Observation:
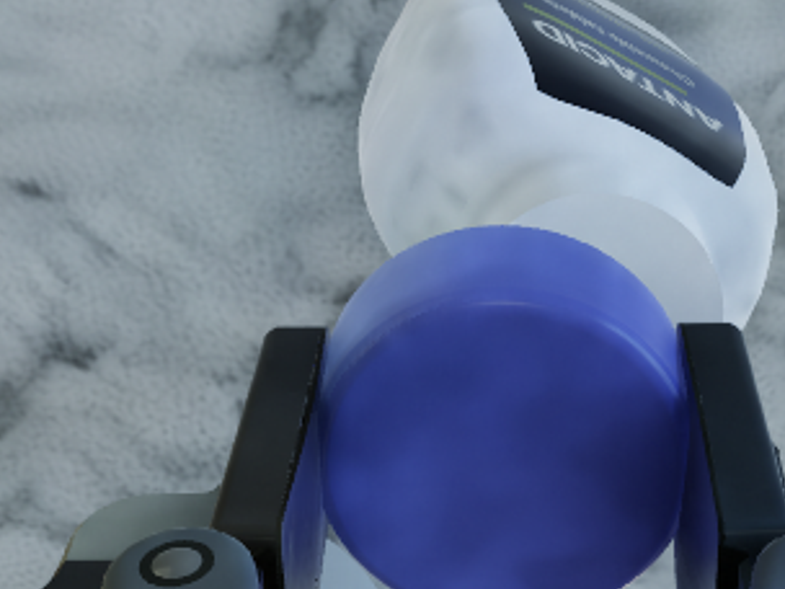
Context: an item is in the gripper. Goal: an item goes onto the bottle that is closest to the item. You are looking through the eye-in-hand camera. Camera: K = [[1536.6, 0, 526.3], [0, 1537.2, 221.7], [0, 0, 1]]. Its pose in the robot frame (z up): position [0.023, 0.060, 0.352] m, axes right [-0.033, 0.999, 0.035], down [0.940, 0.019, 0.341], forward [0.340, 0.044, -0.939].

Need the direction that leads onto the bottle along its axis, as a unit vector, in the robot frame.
[0.00, 0.00, -1.00]
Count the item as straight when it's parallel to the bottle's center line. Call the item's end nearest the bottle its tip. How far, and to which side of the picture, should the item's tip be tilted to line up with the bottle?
2.1° to the left
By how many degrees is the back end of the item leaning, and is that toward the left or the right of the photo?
2.1°, toward the left.
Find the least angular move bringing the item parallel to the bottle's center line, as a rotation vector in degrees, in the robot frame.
[-2, -4, 0]
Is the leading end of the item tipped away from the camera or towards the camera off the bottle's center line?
Towards
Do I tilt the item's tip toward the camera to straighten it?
No.
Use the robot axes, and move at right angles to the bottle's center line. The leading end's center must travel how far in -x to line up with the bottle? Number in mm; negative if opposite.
-8.7
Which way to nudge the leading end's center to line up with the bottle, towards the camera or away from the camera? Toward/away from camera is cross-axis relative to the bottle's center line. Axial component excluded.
Away
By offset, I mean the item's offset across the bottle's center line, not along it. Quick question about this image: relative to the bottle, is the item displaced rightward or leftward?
It's displaced leftward.
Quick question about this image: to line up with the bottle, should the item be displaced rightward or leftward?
It should be displaced rightward.
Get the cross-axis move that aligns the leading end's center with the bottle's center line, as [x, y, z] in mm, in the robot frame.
[8.7, 13.1, 0.0]
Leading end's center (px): [505, 392]
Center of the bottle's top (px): [594, 318]
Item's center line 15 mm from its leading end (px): [504, 468]
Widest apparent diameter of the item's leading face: 363 px
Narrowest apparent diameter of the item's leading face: 319 px
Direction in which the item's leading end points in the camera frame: [-0.01, -0.40, 0.92]
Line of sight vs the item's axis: 30.1°
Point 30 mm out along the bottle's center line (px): [613, 420]
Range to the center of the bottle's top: 20.8 cm
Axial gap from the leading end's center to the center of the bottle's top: 40.6 mm
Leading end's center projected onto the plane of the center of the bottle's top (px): [498, 255]
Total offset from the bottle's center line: 15.7 mm
